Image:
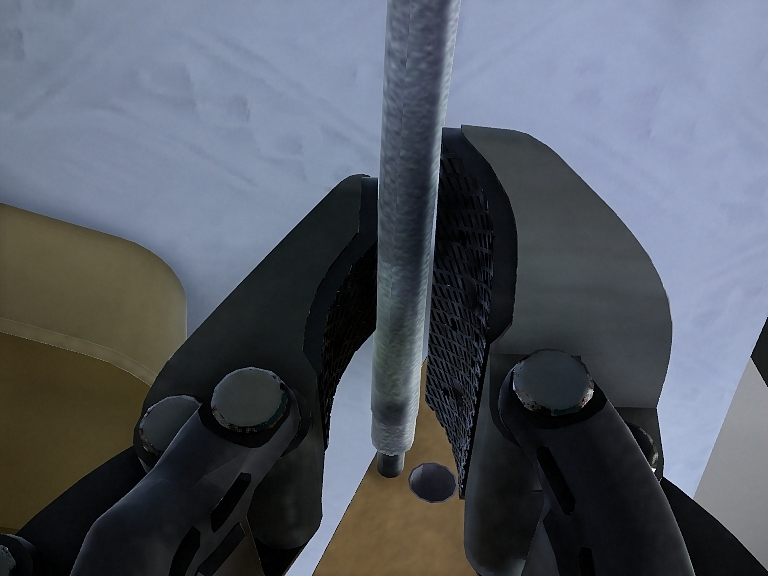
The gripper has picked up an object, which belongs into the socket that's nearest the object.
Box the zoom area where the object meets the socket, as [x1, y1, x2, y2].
[340, 356, 560, 576]
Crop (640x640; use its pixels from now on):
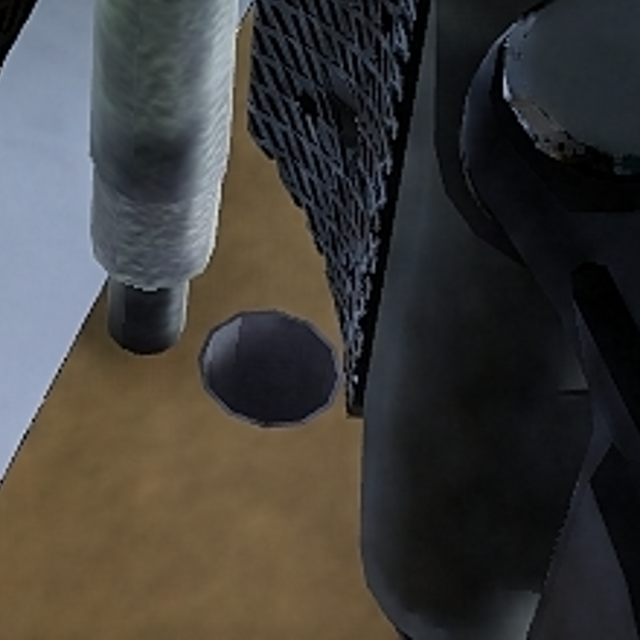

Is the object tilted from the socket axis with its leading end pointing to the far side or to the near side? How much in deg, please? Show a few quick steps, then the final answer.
If it were straight, the object would be seen about 39° from end-on
It's seen about 35° from end-on
Its tail end leans 39 - 35 = 4° to the near side, so its leading end points to the far side
=> Far side, 4°

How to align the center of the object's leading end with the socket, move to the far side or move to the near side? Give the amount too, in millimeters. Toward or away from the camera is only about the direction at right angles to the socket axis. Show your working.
Leading end at (145, 322), socket at (270, 367)
Gap along the axis ≈ 1.9 mm
Pushed straight in, it lands at (143, 338)
Its miss has a component of 10.1 px to the far side
Scale that way ≈ 10.53 px/mm
Offset = 10.1 / 10.53 = 1.0 mm
=> Near side, 1.0 mm
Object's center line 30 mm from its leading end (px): (166, 62)
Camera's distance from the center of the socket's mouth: 18.4 cm
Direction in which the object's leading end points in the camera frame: [-0.04, 0.74, 0.67]
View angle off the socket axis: 38°
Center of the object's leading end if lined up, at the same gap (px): (272, 352)
